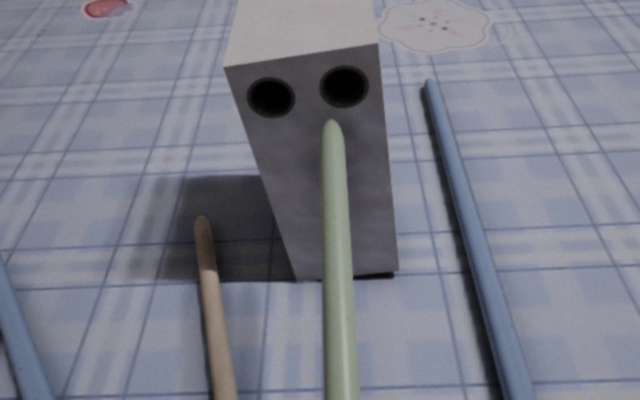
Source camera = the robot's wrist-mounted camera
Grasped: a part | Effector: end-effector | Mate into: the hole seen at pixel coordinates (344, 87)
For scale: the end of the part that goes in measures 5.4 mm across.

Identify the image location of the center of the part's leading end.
(330, 120)
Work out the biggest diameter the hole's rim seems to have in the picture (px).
42 px
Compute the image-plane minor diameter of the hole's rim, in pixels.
36 px
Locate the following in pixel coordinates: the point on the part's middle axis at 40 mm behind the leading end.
(338, 299)
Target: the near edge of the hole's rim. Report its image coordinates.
(343, 69)
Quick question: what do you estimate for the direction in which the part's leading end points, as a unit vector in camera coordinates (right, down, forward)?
[-0.02, -0.86, 0.51]
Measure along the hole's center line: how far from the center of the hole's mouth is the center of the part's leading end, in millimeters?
1.6 mm
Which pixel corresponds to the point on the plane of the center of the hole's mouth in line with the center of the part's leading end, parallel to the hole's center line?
(330, 116)
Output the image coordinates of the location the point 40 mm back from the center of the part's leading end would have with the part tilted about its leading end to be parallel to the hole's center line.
(335, 271)
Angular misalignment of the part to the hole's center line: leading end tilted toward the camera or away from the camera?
Toward
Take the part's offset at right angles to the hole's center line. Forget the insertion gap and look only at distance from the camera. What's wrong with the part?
Too far from the camera.
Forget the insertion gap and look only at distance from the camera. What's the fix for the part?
Move it toward the camera.
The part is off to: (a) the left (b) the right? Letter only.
a
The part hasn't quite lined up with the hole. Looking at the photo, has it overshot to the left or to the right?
It has overshot to the left.
